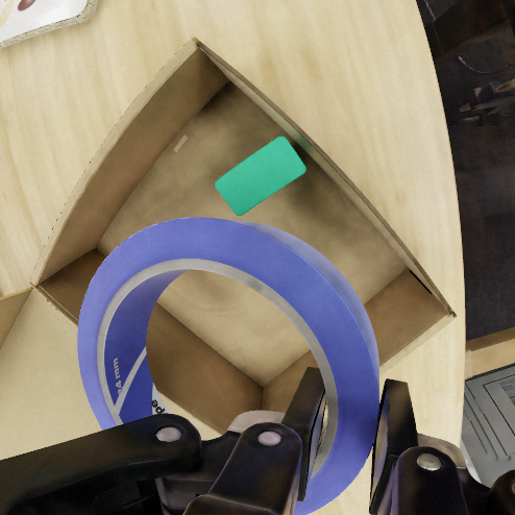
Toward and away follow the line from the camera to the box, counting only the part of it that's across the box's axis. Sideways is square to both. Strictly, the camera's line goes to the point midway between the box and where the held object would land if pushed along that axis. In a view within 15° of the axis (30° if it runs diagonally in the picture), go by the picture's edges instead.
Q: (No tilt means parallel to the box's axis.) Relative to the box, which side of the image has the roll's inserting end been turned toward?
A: Right

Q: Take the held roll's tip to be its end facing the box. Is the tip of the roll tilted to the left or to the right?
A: The tip is tilted to the right.

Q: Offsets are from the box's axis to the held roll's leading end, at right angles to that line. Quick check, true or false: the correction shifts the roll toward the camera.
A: True

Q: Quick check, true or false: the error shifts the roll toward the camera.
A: False

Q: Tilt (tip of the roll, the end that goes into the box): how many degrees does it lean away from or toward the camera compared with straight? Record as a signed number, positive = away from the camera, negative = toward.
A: 7°

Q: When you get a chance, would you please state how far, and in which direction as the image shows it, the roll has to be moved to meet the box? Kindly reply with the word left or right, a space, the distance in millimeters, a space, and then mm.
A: left 13.8 mm
